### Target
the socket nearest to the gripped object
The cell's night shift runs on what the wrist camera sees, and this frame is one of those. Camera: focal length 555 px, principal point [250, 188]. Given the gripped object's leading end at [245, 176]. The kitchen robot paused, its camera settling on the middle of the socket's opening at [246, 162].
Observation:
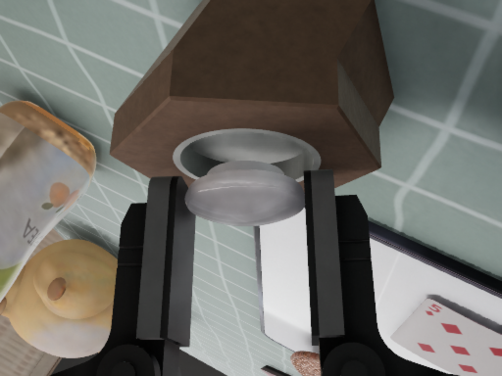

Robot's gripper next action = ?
Shift the gripped object 2.0 mm farther from the camera. Then push it straight in.
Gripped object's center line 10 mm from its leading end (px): [245, 214]
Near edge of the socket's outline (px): [247, 132]
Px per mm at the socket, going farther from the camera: 1.6
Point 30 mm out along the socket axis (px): [243, 278]
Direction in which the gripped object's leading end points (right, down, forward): [0.00, -0.93, 0.37]
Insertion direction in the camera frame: [0.03, -0.93, 0.36]
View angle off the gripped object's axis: 67°
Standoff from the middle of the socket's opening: 4.6 mm
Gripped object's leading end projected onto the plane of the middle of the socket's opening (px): [246, 159]
